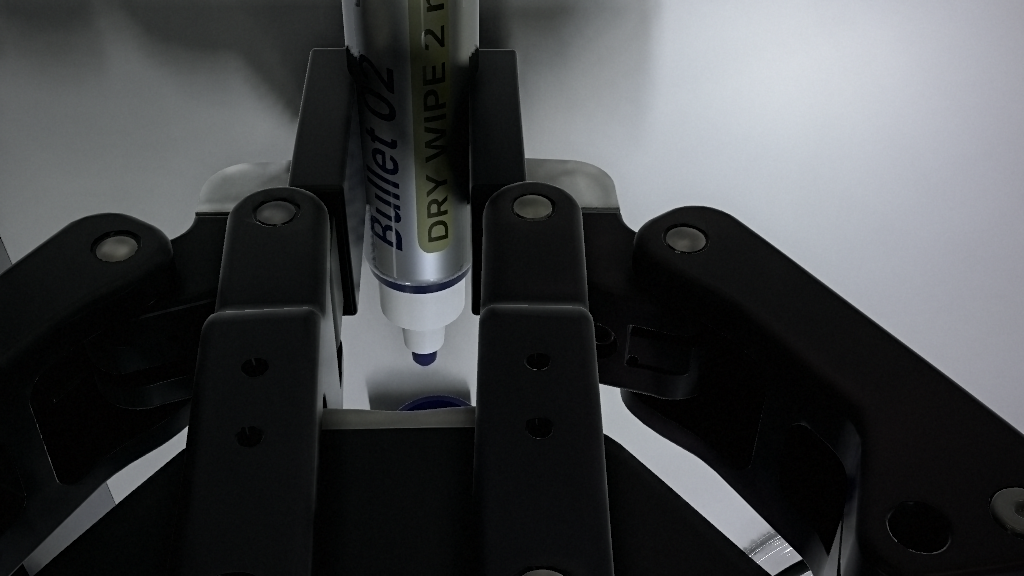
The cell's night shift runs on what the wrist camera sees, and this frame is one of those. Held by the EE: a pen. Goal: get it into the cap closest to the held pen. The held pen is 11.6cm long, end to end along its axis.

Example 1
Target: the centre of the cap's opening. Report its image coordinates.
(434, 429)
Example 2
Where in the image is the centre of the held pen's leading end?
(425, 368)
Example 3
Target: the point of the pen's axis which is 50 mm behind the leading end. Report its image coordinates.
(416, 134)
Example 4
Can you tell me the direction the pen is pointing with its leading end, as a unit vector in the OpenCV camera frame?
[-0.02, 0.75, 0.66]
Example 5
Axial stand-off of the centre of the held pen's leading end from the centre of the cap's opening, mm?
17.0 mm
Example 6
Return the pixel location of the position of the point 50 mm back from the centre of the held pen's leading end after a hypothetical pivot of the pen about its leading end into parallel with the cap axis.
(392, 136)
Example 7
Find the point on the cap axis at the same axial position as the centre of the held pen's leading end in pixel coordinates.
(425, 366)
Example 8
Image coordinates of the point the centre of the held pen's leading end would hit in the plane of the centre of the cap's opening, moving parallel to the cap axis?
(434, 431)
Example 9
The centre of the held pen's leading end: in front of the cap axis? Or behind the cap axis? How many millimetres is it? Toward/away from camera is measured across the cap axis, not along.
In front, 0.4 mm
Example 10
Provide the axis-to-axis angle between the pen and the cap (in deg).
4.1°
